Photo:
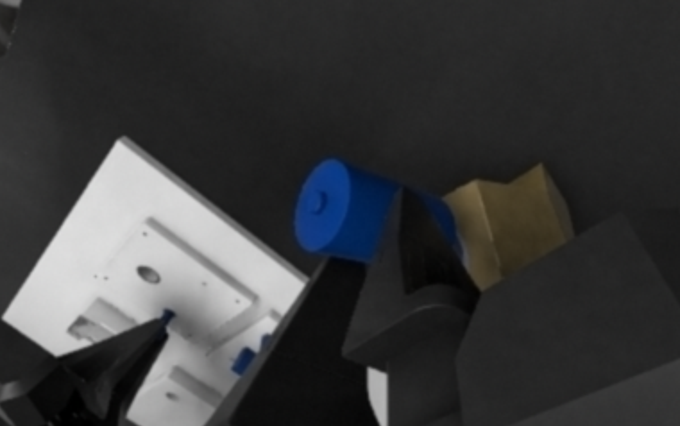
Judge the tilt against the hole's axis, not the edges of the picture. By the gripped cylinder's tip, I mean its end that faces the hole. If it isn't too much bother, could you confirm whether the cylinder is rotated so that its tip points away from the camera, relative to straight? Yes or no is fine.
Yes
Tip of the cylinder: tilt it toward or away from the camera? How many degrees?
Toward, 5°
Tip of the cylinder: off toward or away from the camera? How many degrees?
Away, 5°
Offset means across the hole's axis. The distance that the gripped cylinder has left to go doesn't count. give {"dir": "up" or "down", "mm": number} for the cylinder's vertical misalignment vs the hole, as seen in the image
{"dir": "up", "mm": 12}
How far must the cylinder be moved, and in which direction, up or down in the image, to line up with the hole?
12 mm down
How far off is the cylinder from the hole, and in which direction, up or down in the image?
12 mm up
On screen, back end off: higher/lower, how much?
Higher, 8°
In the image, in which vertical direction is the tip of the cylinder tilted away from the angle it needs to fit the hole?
Down
